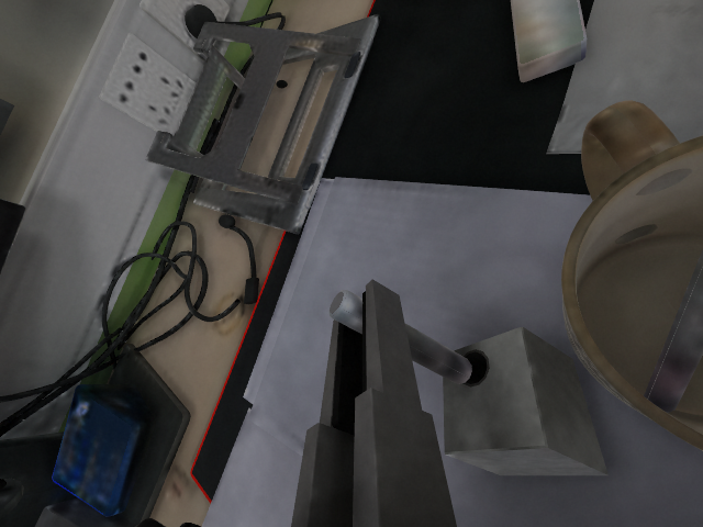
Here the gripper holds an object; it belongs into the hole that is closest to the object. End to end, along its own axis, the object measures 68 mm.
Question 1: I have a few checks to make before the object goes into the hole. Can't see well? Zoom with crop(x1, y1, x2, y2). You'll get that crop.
crop(370, 320, 500, 450)
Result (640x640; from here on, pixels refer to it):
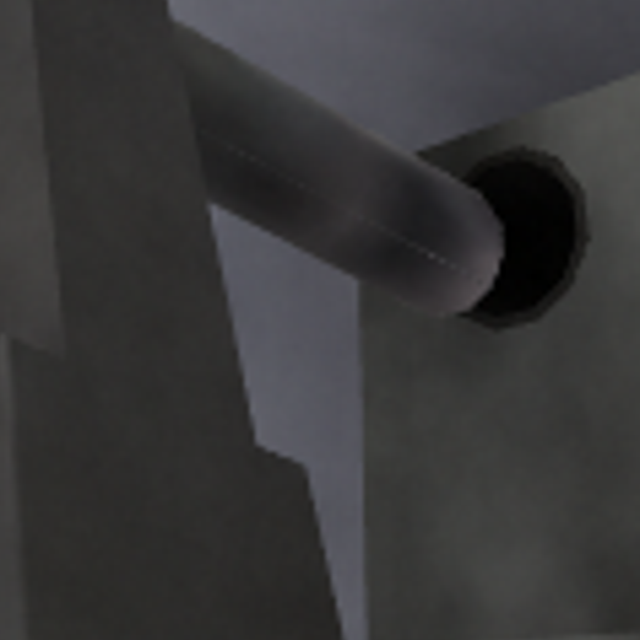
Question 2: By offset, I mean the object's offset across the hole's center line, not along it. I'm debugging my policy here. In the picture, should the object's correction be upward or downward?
Upward
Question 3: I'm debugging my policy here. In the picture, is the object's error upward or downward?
Downward
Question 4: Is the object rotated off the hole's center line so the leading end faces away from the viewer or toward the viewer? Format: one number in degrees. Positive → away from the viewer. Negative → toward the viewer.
0
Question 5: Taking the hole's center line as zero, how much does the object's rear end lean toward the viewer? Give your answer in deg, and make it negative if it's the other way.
0
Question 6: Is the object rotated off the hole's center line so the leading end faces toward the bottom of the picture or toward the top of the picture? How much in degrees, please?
1 degree down
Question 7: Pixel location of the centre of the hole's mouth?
(508, 235)
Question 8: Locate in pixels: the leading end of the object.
(454, 255)
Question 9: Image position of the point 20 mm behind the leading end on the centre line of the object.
(293, 167)
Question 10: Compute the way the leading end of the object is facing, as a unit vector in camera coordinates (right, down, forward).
[0.80, 0.49, 0.34]
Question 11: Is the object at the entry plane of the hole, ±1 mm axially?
no
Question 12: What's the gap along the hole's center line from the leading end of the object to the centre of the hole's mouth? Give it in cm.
0.5 cm
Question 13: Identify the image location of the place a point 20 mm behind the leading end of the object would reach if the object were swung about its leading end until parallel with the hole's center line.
(290, 171)
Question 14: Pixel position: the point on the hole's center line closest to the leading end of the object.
(468, 214)
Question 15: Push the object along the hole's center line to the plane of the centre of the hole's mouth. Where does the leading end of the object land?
(495, 276)
